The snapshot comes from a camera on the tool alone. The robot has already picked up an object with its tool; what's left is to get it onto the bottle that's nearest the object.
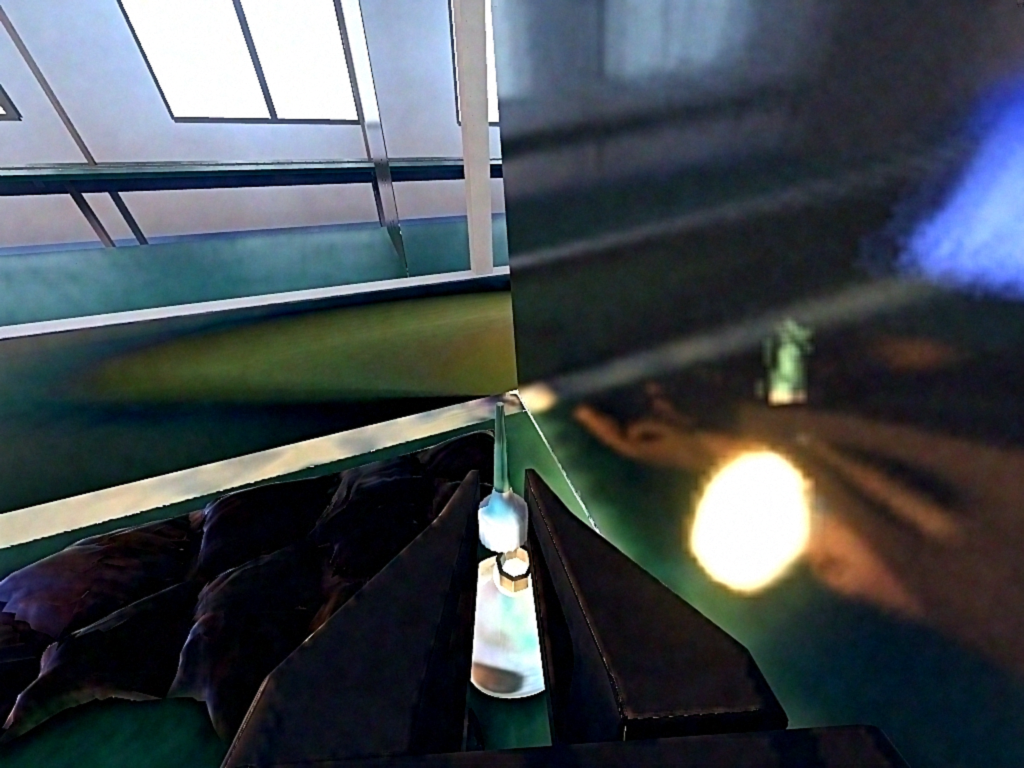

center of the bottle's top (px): (515, 560)
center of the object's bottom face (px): (503, 532)
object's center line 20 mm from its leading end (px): (501, 483)
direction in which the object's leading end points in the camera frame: [0.01, 0.91, 0.41]
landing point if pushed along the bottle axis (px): (503, 538)
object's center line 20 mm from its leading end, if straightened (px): (502, 494)
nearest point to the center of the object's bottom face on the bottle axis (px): (515, 554)

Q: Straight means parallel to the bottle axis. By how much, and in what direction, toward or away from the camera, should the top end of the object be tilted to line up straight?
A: 12.3° toward the camera

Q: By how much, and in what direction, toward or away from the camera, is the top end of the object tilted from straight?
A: 12.3° away from the camera

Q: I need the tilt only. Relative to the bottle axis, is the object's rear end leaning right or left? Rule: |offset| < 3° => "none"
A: none

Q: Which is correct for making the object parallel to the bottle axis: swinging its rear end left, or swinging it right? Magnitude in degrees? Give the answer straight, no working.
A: 0.9° right

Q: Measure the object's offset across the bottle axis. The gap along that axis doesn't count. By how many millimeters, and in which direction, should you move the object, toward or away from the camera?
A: 7.3 mm toward the camera

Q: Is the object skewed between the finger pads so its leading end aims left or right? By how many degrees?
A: 1.3° right
